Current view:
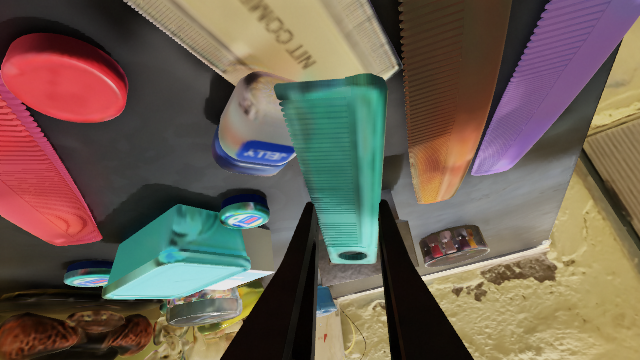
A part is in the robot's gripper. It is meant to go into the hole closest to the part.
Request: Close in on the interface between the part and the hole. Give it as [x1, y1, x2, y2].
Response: [160, 90, 430, 360]
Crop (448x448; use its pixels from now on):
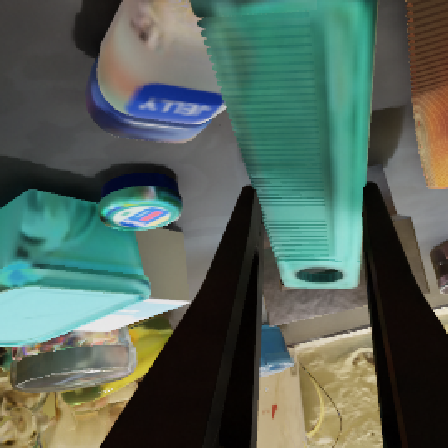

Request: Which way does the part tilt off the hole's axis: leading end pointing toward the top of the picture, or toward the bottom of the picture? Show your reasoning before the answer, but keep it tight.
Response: Leading end at (321, 284)
50 mm back along its center line: (314, 234)
If it were straight, that would be at (326, 312)
The difference has a component of 75.1 px toward the top of the picture
At about 3.45 px/mm, that's 75.1 / 3.45 = 21.8 mm
Its tail end leans asin(21.8 / 50) = 26° that way, so its leading end points toward the bottom of the picture
=> Down

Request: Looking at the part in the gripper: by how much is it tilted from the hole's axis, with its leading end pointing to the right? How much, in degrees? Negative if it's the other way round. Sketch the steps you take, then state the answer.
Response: Leading end at (321, 284)
50 mm back along its center line: (314, 234)
If it were straight, that would be at (326, 312)
The difference has a component of 11.6 px to the left
At about 3.4 px/mm, that's 11.6 / 3.4 = 3.4 mm
Its tail end leans asin(3.4 / 50) = 4° that way, so its leading end points to the right
=> 4

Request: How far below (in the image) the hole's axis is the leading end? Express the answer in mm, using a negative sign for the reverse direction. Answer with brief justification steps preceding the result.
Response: Leading end at (321, 284), hole at (313, 278)
Gap along the axis ≈ 16.3 mm
Pushed straight in, it lands at (320, 277)
Its miss has a component of 1.2 px toward the top of the picture
Scale that way ≈ 2.46 px/mm
Offset = 1.2 / 2.46 = 0.5 mm
=> -0.5

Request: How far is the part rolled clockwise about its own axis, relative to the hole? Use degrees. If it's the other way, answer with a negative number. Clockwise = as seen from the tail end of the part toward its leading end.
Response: 12

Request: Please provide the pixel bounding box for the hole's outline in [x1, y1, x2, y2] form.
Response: [277, 266, 350, 291]

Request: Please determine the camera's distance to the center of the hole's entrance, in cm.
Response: 22.4 cm
